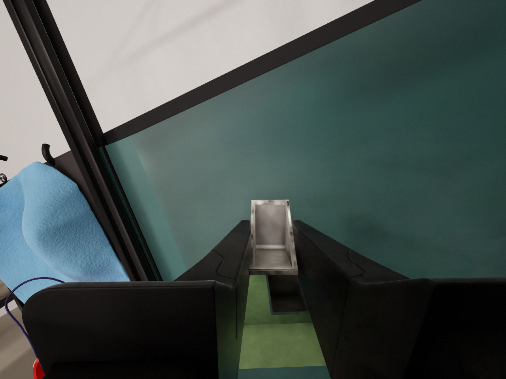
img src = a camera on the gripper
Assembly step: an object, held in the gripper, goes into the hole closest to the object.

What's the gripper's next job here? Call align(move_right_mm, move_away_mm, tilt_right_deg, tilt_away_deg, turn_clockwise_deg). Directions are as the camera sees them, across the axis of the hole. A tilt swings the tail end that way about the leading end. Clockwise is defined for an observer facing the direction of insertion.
align(7.9, 15.8, 1, -12, -3)

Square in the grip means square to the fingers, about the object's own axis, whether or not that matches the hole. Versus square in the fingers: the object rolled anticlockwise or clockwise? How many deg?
Clockwise, 3.9°
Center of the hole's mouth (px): [287, 289]
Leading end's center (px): [271, 263]
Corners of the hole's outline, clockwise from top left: [267, 272], [299, 271], [314, 310], [272, 312]
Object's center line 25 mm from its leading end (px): [271, 206]
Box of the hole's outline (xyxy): [267, 271, 314, 312]
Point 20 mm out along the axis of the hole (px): [288, 254]
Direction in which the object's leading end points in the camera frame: [0.01, 1.00, 0.01]
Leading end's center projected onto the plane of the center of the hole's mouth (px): [271, 310]
